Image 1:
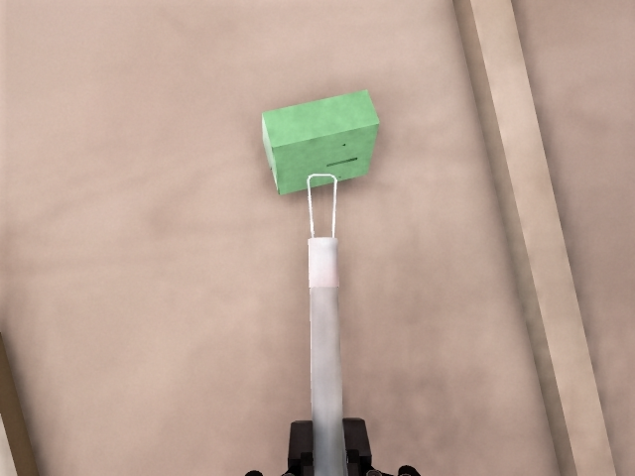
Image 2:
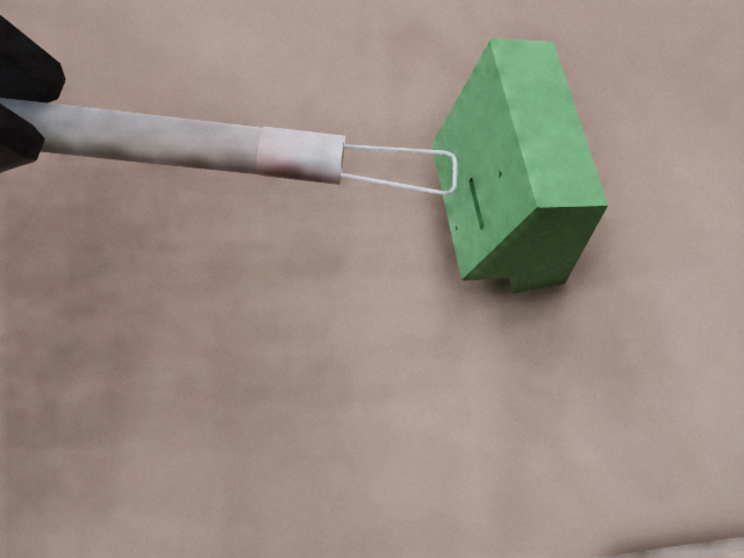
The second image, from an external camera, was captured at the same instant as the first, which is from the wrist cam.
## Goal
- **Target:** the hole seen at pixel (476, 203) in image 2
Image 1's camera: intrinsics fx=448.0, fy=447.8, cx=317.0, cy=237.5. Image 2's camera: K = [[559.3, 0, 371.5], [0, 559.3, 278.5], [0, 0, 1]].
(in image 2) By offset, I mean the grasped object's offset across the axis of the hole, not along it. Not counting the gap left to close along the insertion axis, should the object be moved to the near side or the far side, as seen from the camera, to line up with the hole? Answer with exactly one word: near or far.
near

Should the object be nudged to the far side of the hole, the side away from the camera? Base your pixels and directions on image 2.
No

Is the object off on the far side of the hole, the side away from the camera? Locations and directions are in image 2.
Yes

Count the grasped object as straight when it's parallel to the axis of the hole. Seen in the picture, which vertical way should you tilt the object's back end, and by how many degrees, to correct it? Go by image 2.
Down, 7°

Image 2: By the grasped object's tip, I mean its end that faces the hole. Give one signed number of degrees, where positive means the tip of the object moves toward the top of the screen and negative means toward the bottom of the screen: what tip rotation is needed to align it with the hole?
7

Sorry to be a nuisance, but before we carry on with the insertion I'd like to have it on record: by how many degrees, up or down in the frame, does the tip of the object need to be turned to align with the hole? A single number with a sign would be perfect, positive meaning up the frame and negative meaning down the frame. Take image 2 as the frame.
+7°

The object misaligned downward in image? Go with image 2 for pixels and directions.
No

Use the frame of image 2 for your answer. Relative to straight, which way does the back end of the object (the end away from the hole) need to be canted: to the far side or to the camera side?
Camera side

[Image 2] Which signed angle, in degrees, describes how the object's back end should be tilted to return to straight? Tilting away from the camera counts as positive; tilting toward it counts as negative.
-15°
